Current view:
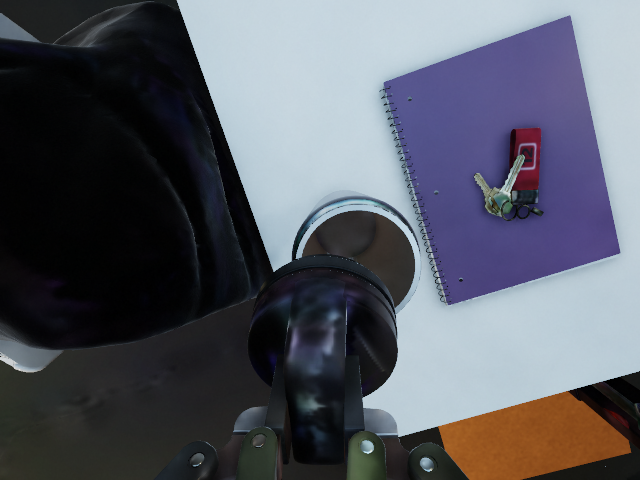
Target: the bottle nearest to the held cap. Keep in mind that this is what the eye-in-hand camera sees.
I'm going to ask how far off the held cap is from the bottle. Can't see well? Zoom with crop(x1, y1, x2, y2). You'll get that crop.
crop(170, 120, 510, 460)
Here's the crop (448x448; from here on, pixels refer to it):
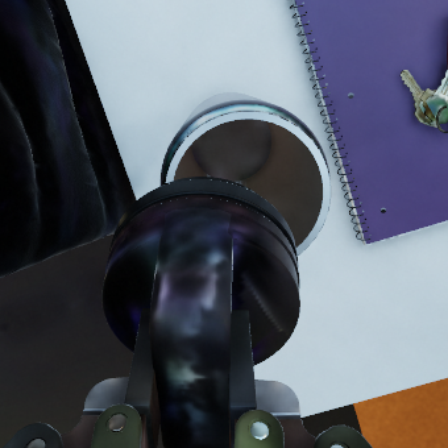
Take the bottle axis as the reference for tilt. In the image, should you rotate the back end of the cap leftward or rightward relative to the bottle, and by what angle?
Rightward, 4°
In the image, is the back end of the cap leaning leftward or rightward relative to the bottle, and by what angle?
Leftward, 4°
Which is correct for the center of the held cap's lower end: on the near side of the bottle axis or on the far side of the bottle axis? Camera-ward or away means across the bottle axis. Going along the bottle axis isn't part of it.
far side
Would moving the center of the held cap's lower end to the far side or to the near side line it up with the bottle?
near side
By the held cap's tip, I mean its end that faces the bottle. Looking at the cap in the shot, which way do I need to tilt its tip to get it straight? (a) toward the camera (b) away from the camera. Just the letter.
b
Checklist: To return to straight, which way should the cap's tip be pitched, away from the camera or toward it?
The tip should be pitched 19° away from the camera.
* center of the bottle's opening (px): (247, 194)
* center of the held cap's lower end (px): (204, 244)
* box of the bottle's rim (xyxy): [172, 119, 322, 265]
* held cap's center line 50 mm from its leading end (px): (197, 337)
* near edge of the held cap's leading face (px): (193, 176)
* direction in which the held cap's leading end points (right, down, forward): [0.06, -0.48, 0.88]
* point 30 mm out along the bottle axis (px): (252, 211)
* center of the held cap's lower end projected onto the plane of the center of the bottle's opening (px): (204, 232)
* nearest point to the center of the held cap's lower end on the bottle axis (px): (250, 203)
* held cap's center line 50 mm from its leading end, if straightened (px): (201, 295)
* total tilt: 20°
